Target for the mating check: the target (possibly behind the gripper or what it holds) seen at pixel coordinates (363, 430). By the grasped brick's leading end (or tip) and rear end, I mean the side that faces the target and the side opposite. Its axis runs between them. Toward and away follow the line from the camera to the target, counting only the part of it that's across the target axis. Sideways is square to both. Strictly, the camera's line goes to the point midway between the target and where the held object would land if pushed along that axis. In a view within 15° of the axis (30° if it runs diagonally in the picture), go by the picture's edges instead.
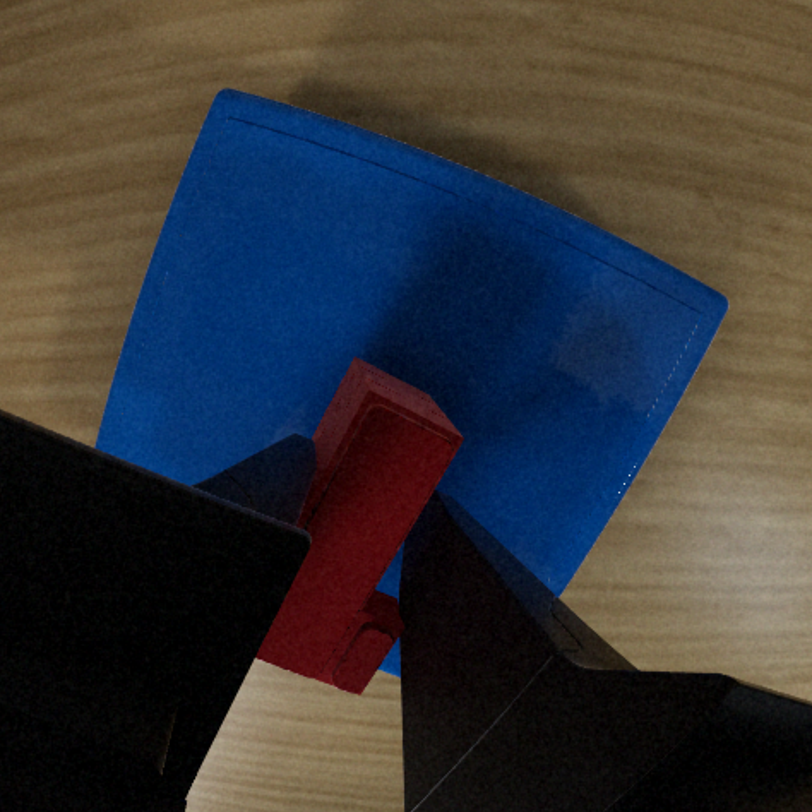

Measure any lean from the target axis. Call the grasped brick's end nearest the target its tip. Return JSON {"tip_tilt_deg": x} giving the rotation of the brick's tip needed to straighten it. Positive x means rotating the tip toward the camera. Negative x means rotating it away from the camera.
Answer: {"tip_tilt_deg": 6}

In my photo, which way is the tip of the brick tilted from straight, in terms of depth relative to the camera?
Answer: Away from the camera

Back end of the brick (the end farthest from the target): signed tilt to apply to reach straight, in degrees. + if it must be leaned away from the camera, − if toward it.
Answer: 6°

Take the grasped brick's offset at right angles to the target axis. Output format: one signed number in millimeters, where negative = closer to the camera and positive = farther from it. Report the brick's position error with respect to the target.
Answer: 10.8

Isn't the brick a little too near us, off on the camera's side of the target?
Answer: No

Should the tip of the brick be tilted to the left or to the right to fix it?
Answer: The tip should be tilted to the right.

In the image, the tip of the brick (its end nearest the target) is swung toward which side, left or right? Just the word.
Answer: left

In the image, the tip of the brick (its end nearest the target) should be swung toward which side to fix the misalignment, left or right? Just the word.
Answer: right

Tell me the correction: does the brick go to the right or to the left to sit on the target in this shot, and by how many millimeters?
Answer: To the right, 0.9 millimeters

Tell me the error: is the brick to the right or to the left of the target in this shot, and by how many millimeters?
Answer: To the left, 0.9 millimeters

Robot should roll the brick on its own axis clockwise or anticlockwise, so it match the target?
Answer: anticlockwise

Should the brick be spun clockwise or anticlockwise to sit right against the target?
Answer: anticlockwise
